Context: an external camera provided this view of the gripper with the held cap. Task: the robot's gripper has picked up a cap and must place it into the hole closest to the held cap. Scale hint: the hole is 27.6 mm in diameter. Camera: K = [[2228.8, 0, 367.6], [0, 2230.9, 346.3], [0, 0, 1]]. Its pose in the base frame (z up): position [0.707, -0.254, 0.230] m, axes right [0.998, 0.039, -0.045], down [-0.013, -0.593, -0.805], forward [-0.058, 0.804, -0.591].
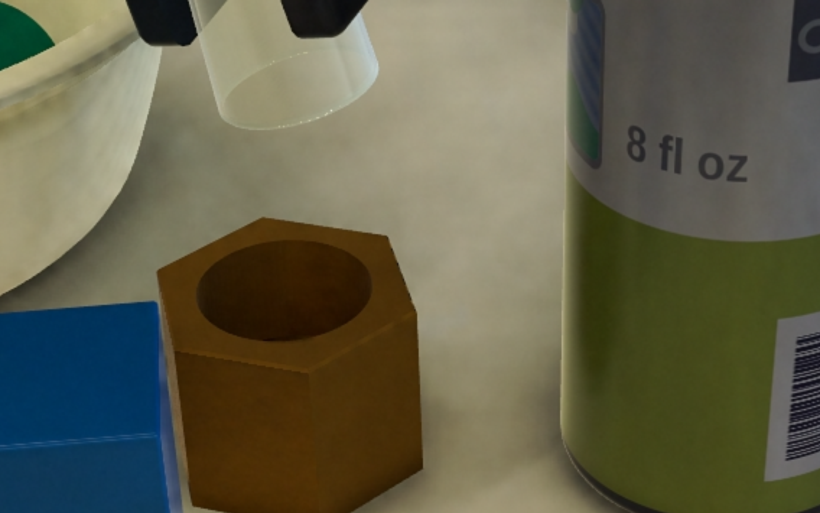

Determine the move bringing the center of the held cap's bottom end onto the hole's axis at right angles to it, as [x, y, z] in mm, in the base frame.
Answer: [-4.3, -2.0, 0.0]
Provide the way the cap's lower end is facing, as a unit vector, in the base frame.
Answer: [0.21, -0.06, -0.98]
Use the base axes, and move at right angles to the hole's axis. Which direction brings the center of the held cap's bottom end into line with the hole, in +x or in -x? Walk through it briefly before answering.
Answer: Move right ≈ -4.5 mm, along [0.99, 0.11, 0.00]
Move away from the camera ≈ -1.5 mm, along [-0.11, 0.99, 0.00]
x: -4.5 × 0.99 + -1.5 × -0.11 = -4.3 mm
Answer: -x
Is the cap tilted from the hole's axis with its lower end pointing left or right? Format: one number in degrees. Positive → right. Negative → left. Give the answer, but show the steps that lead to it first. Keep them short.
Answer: Lower end at (298, 88)
10 mm back along its center line: (280, 28)
If it were straight, that would be at (294, 28)
The difference has a component of 14.0 px left
At about 6.89 px/mm, that's 14.0 / 6.89 = 2.0 mm
Its back end leans asin(2.0 / 10) = 12° that way, so its lower end points right
Answer: 12
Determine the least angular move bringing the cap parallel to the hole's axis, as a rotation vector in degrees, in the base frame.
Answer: [4, 12, 0]
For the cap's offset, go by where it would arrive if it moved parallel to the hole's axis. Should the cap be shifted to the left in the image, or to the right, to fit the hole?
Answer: It should be shifted to the left.
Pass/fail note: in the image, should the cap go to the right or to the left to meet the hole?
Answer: To the left
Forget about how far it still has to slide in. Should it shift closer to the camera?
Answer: Yes
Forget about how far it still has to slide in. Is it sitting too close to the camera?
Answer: No
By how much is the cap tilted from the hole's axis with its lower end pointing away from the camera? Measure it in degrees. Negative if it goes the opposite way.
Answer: -5
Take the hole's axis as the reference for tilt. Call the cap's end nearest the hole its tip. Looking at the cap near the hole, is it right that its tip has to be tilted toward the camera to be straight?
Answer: No
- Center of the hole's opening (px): (284, 289)
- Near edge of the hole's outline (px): (287, 341)
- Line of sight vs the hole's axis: 55°
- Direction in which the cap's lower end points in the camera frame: [0.25, 0.82, 0.51]
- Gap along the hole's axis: 34.6 mm
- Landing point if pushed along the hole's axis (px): (312, 281)
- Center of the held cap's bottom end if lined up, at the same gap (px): (268, 95)
